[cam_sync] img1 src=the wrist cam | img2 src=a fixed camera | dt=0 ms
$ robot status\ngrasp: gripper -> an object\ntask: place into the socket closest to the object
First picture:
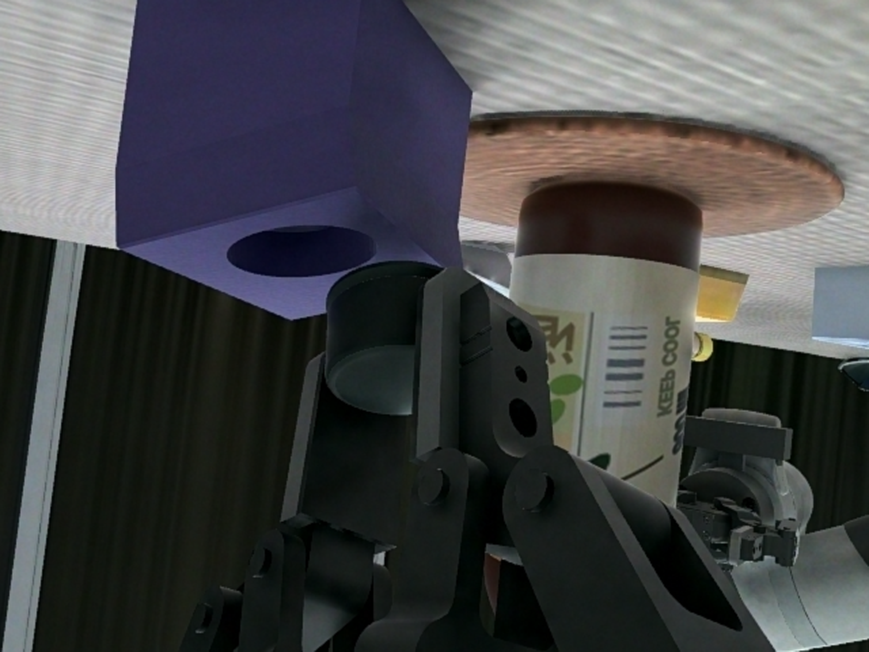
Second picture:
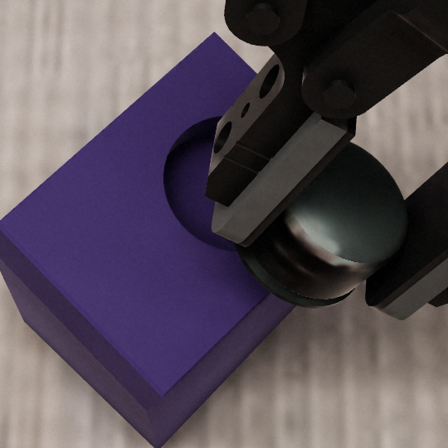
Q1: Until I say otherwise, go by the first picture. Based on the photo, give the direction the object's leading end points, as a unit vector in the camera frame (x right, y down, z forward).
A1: [-0.03, -0.84, 0.54]
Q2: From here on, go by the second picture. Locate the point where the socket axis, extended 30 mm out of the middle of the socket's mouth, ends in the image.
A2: [277, 129]
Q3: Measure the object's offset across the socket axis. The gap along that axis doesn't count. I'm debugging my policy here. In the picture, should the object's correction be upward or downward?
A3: Upward
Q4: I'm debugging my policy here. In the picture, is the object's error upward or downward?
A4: Downward
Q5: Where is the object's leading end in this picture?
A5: [296, 240]
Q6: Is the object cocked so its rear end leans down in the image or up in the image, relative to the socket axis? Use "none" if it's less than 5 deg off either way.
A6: up
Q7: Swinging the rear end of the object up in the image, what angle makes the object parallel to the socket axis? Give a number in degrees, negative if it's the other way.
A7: -11.7
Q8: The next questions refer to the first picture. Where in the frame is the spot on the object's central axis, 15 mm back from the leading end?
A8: [401, 370]
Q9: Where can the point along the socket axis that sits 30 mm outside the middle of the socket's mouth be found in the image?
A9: [314, 398]
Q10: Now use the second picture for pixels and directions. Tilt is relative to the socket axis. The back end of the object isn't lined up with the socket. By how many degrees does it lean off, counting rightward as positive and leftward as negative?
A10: +14.7°
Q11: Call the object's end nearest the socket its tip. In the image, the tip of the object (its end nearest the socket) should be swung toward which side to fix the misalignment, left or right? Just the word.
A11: right
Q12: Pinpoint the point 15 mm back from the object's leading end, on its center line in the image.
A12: [338, 204]
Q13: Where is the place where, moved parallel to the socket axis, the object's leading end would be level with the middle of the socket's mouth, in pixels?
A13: [275, 259]
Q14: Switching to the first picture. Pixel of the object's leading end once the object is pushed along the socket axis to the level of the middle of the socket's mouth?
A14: [394, 243]
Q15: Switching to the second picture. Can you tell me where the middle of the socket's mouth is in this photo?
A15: [233, 182]
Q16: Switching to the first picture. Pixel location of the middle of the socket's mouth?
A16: [303, 253]
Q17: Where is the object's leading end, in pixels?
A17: [400, 305]
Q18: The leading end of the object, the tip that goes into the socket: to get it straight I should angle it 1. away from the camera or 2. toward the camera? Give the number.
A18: 2
